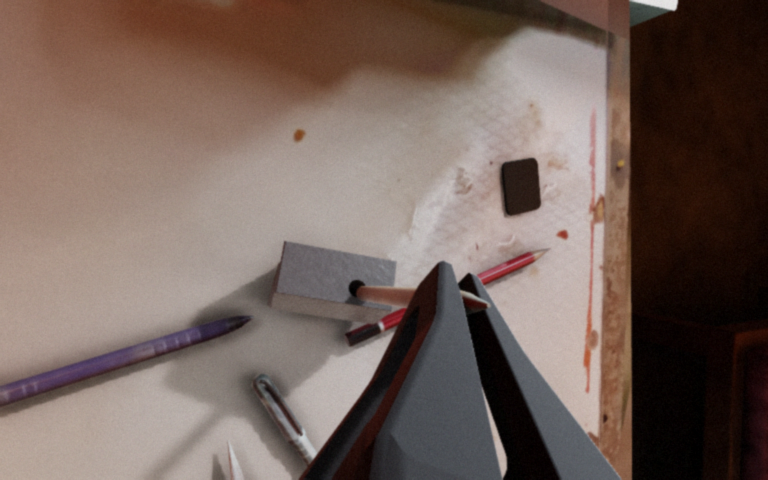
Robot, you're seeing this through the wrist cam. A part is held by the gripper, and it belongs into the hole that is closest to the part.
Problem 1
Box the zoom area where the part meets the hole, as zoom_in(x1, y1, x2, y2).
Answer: zoom_in(310, 250, 410, 350)
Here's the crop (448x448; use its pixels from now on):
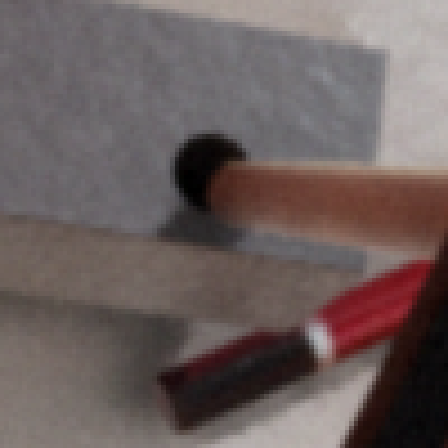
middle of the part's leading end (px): [236, 194]
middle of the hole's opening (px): [212, 172]
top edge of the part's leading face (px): [239, 160]
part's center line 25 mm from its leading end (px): [290, 199]
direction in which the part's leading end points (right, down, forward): [-0.26, 0.08, 0.96]
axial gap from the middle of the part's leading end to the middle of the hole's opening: 1.2 mm
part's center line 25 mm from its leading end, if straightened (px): [289, 137]
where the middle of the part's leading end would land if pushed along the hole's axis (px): [234, 196]

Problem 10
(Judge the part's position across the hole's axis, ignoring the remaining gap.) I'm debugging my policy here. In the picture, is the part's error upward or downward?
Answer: Downward

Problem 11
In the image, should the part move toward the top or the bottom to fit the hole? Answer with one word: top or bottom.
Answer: top

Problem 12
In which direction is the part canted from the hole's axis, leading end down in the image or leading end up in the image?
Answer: up
